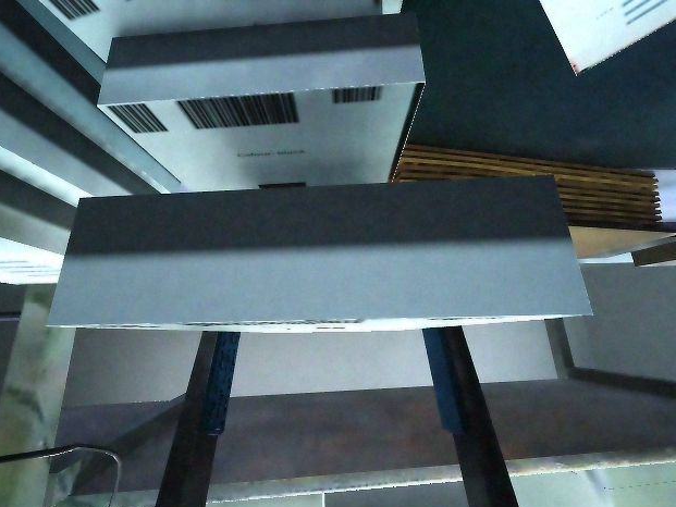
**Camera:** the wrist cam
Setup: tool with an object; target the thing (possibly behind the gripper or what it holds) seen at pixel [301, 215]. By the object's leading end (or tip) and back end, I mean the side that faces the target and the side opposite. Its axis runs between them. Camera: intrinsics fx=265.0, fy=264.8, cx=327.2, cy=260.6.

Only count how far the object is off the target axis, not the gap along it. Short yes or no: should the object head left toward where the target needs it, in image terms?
Yes

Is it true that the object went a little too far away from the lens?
No
